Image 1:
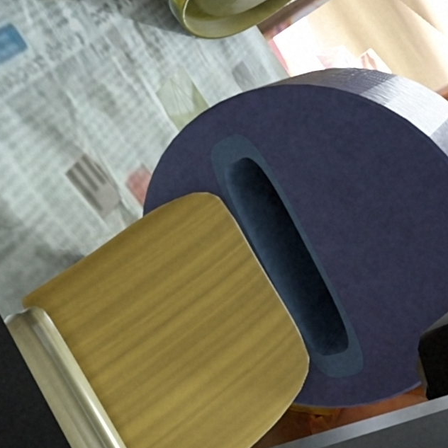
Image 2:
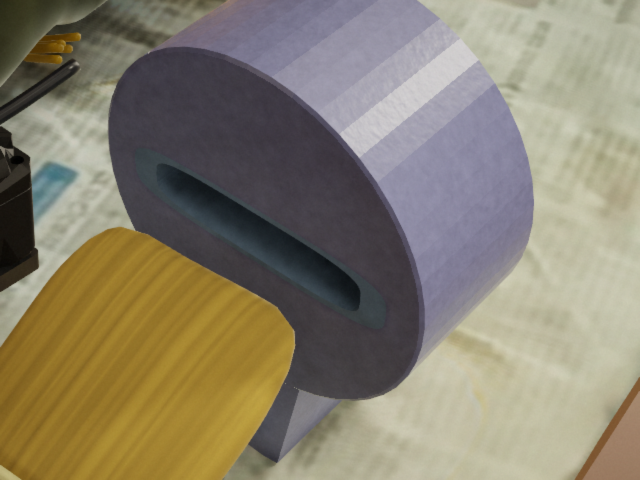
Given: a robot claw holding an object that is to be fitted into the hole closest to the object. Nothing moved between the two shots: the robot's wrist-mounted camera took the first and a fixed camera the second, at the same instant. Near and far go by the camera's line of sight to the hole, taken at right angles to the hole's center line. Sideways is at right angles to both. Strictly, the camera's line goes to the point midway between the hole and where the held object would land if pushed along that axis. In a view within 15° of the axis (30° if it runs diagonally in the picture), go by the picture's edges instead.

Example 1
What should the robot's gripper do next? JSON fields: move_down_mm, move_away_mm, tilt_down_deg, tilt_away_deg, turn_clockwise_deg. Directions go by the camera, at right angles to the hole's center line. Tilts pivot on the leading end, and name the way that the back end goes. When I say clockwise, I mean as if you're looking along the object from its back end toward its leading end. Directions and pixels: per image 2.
{"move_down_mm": 0.0, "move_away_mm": -0.2, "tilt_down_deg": -14, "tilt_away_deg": -16, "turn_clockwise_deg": 0}
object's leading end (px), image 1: [265, 275]
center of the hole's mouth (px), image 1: [285, 257]
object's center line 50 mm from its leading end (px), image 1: [123, 381]
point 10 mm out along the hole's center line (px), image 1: [272, 270]
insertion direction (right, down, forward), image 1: [0.60, -0.32, 0.73]
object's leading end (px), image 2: [211, 269]
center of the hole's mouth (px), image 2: [254, 235]
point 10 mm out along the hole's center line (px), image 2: [224, 259]
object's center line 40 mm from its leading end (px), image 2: [99, 417]
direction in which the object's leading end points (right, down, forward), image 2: [0.56, -0.77, 0.29]
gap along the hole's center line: 14.3 mm
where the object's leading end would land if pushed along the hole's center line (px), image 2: [253, 235]
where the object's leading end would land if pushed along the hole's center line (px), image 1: [284, 257]
